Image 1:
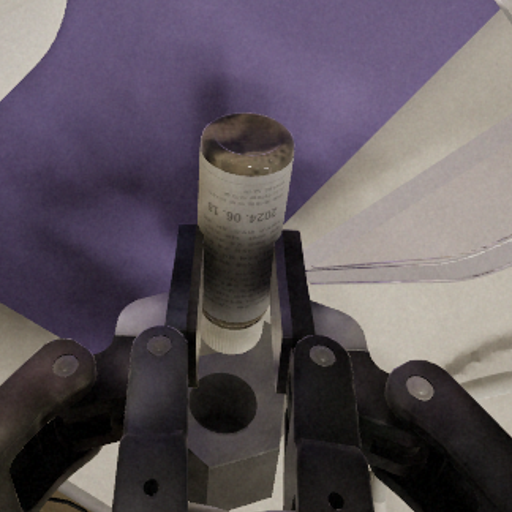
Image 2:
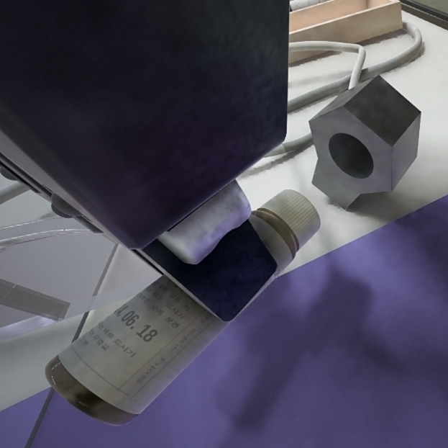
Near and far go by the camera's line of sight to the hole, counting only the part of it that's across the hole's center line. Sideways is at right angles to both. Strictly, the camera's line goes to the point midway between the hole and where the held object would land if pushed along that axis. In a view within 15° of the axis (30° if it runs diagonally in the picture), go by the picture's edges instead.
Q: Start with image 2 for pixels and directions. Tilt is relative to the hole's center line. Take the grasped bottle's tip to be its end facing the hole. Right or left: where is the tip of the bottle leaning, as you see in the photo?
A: right
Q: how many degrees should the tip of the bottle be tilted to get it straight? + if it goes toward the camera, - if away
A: +5°
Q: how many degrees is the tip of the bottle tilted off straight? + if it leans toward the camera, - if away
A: -5°
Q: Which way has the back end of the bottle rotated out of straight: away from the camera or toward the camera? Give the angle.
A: Toward the camera, 5°
